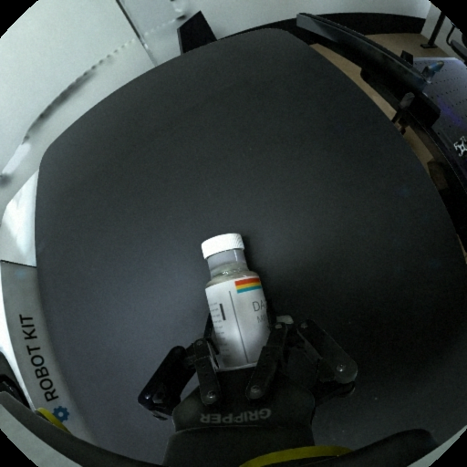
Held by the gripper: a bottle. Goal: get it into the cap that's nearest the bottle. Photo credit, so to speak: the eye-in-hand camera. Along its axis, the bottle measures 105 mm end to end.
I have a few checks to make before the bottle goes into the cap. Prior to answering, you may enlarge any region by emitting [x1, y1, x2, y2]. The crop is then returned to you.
[130, 200, 320, 390]
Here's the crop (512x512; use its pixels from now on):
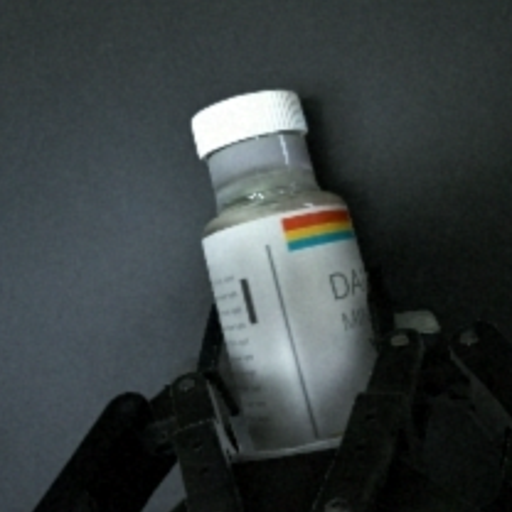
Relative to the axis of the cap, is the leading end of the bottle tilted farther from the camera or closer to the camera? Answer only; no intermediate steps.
farther
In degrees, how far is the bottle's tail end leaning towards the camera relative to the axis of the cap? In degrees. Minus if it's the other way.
6
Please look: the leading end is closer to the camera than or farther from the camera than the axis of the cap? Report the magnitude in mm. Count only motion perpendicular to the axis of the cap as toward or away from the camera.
Unclear from this view: somewhere between 19 mm closer and 4 mm farther. A closer look or another angle would help.
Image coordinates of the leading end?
(256, 152)
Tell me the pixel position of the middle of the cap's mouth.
(254, 146)
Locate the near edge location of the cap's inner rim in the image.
(251, 137)
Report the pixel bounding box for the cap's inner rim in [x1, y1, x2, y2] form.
[207, 131, 301, 159]
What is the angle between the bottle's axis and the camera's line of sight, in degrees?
75°
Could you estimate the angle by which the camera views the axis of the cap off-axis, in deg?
81°
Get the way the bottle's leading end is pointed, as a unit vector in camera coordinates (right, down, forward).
[-0.24, -0.90, 0.35]
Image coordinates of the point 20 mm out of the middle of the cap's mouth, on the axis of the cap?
(268, 199)
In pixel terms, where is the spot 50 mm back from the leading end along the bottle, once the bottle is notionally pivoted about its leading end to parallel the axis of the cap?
(293, 290)
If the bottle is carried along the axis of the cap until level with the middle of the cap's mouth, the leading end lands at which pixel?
(254, 144)
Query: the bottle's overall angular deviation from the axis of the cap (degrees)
7°
